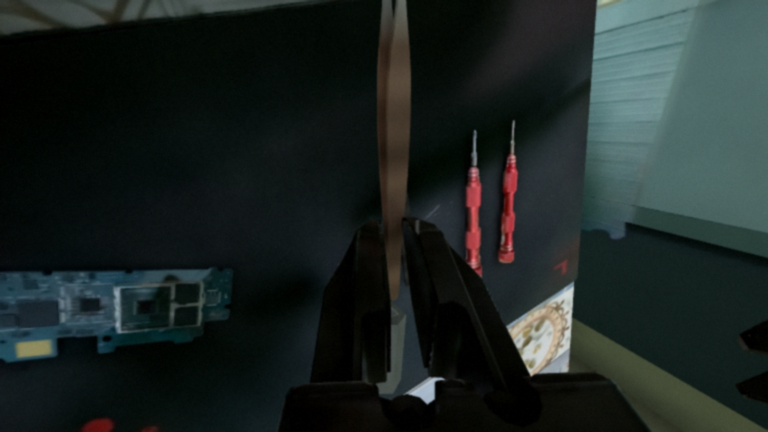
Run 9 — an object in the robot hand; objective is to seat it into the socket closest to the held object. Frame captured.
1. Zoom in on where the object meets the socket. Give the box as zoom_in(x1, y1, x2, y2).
zoom_in(350, 230, 470, 350)
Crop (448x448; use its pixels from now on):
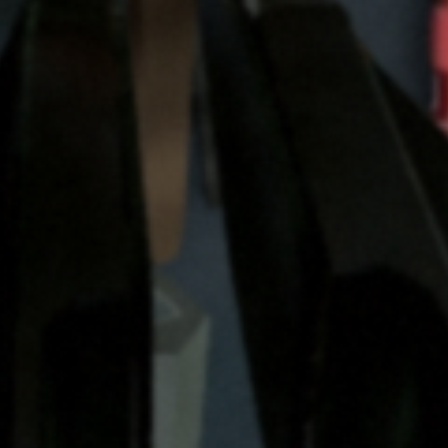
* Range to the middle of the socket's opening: 14.0 cm
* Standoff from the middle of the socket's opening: 11 mm
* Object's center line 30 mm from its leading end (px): [161, 56]
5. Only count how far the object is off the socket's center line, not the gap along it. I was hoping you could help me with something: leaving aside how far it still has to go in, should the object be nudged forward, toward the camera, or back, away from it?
back
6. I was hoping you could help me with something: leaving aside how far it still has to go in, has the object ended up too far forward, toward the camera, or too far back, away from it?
forward
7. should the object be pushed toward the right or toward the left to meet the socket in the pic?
toward the left
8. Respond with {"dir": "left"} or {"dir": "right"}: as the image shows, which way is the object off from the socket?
{"dir": "right"}
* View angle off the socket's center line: 54 degrees
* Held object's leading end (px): [161, 254]
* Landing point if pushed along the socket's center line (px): [156, 327]
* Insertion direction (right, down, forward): [-0.05, 0.96, 0.27]
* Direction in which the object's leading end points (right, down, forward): [0.02, 0.89, 0.46]
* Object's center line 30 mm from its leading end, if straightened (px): [176, 33]
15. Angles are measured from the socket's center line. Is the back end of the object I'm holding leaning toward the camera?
Yes.
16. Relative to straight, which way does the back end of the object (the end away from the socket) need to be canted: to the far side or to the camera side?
Far side
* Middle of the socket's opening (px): [137, 312]
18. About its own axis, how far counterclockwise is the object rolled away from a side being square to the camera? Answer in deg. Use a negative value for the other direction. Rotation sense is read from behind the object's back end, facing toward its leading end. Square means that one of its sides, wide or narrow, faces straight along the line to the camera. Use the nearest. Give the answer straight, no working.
34
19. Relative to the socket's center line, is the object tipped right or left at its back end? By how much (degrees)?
Left, 3 degrees
